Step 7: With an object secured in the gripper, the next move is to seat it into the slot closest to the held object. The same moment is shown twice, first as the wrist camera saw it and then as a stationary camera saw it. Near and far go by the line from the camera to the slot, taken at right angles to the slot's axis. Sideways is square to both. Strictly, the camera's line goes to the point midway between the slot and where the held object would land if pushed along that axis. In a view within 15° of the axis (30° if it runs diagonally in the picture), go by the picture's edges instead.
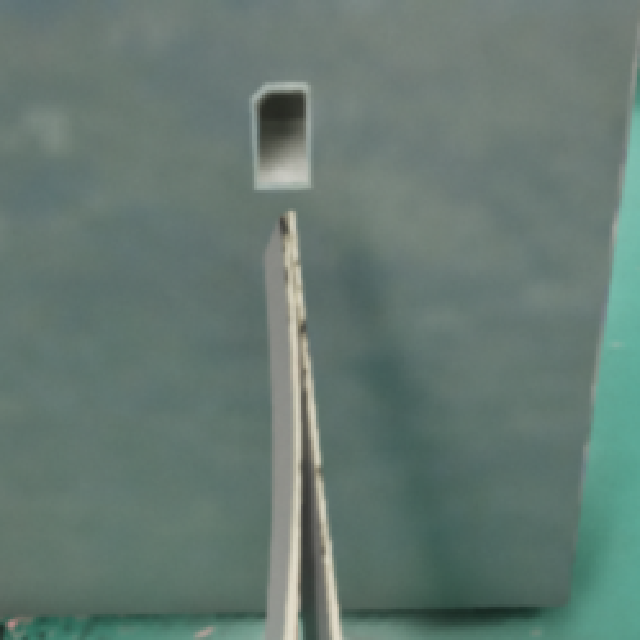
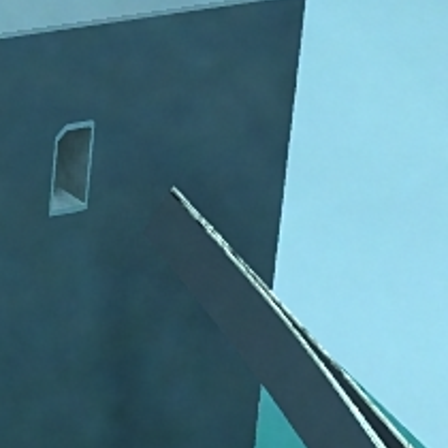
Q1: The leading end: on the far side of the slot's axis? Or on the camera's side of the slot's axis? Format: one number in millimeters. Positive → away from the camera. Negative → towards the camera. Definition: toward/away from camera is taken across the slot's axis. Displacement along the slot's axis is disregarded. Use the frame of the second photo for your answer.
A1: -1
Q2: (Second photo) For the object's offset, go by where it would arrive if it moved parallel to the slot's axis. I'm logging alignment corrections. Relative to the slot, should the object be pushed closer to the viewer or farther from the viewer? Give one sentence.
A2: It should be pushed farther from the viewer.
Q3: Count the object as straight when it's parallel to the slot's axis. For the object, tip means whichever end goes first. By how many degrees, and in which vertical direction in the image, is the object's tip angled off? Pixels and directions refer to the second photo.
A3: 17° up
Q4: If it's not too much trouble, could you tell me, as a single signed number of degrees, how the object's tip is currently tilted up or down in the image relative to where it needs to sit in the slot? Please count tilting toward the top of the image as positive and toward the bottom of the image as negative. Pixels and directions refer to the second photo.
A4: +17°
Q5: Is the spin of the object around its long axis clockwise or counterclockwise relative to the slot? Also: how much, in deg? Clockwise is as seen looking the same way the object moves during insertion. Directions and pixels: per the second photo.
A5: 15 deg clockwise
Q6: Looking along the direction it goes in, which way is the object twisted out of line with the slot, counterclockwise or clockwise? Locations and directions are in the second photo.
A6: It's twisted 15° clockwise out of line.
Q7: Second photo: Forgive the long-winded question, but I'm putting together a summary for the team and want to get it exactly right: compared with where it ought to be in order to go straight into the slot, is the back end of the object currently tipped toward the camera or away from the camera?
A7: Away
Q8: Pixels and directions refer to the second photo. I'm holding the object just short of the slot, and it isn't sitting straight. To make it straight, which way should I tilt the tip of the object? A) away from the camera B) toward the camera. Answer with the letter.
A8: A
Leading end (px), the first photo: (279,231)
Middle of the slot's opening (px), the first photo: (281,137)
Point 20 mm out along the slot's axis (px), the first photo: (281,272)
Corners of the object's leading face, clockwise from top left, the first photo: (280,208), (296,210), (278,252), (263,250)
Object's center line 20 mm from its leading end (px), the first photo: (286,450)
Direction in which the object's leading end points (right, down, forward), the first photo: [-0.04, -0.92, 0.40]
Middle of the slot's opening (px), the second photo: (71,168)
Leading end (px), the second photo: (157,207)
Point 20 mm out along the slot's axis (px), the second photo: (176,233)
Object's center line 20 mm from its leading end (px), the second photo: (256,335)
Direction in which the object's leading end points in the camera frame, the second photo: [-0.49, -0.68, 0.55]
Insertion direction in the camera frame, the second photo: [-0.54, -0.37, 0.76]
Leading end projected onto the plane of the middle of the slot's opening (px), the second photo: (71,154)
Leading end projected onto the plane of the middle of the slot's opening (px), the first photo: (279,121)
